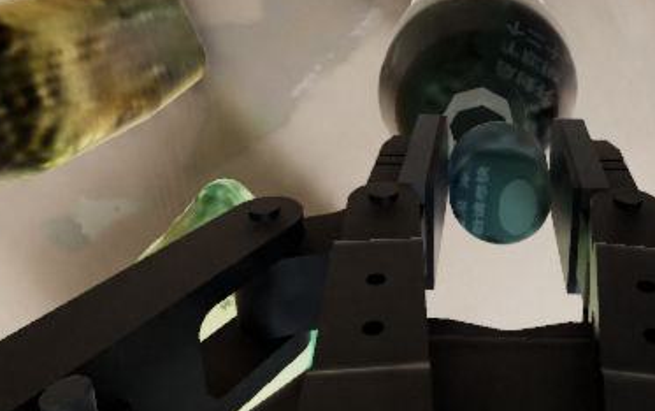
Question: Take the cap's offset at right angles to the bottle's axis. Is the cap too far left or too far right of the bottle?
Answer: right
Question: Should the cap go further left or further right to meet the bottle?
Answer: left
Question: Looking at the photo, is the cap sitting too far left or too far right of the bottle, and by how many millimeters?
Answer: Too far right, 5 mm
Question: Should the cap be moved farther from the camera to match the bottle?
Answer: No
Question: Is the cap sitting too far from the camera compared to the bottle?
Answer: Yes
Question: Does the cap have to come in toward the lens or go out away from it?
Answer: in
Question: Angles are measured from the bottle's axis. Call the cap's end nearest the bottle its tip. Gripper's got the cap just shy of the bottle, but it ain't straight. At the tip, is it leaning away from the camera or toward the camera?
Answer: Toward
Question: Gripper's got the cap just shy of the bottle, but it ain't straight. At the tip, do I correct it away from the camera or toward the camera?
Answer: Away
